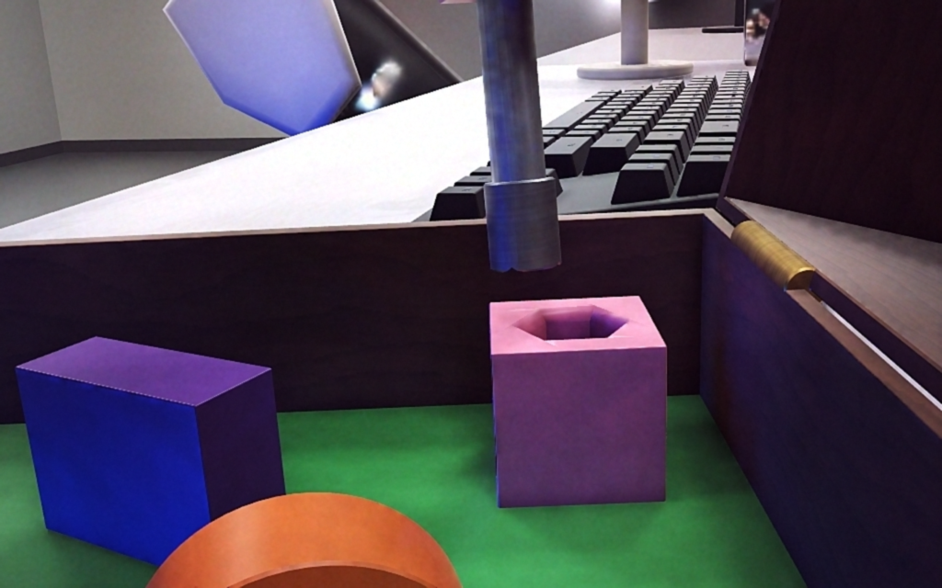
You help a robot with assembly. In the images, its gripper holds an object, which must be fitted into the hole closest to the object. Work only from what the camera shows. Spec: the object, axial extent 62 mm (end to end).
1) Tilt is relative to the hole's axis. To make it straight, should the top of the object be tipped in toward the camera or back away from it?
It should be tipped 8 degrees in toward the camera.

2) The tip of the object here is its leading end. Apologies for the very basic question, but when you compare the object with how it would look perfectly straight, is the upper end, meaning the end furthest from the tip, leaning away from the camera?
Yes

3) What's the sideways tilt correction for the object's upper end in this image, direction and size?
Right, 3°

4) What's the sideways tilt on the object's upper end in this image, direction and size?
Left, 3°

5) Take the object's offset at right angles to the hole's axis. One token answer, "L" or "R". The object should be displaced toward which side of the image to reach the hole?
R

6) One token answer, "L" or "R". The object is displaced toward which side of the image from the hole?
L

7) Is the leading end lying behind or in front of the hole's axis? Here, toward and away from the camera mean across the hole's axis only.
Behind

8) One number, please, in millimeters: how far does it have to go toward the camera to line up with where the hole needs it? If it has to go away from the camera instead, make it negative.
+2.7 mm

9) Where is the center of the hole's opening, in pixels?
(570, 322)

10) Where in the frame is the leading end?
(526, 267)

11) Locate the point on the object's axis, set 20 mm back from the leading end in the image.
(515, 142)

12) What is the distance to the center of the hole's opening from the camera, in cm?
15.8 cm

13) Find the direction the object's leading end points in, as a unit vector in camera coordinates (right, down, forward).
[0.09, 0.99, 0.14]

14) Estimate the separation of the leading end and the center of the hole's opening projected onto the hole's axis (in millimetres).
8.6

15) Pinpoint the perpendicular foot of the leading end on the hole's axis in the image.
(569, 270)

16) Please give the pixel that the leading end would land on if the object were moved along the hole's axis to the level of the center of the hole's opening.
(528, 318)
